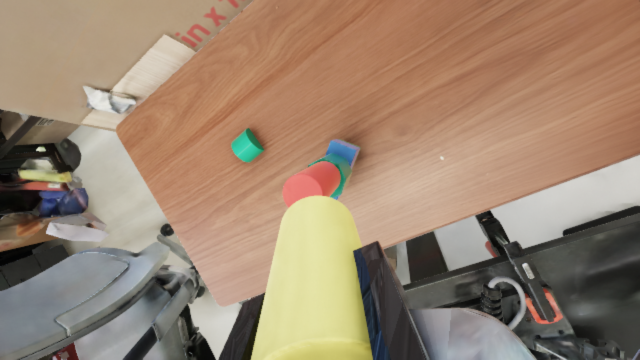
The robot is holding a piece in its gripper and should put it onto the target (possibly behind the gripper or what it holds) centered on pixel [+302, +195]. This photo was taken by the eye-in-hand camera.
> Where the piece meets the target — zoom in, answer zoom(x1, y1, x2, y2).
zoom(70, 30, 400, 360)
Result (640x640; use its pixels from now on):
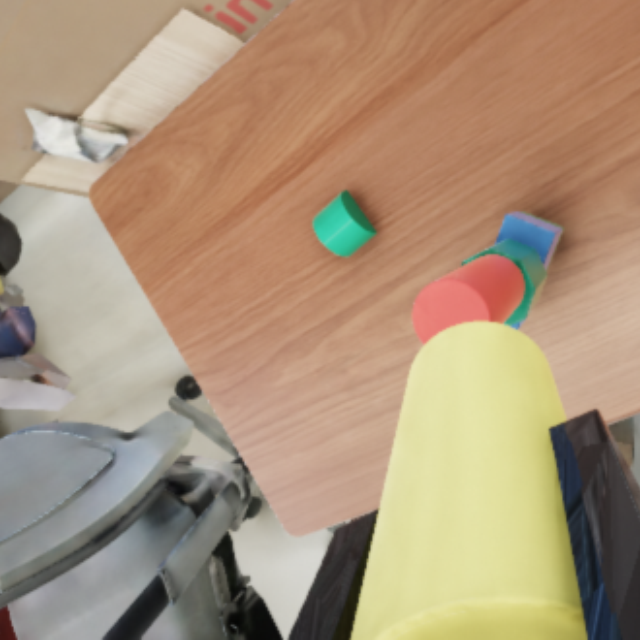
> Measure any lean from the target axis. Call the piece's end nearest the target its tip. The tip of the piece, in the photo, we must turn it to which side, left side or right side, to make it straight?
right
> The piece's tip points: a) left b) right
a
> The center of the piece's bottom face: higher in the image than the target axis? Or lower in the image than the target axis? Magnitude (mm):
higher, 6.8 mm
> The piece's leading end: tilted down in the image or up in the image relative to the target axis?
up
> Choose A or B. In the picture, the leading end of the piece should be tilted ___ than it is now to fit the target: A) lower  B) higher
A
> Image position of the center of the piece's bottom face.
(480, 386)
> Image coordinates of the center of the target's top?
(450, 320)
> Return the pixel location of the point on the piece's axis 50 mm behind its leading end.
(493, 615)
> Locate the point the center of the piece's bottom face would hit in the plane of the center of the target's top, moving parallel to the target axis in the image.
(537, 307)
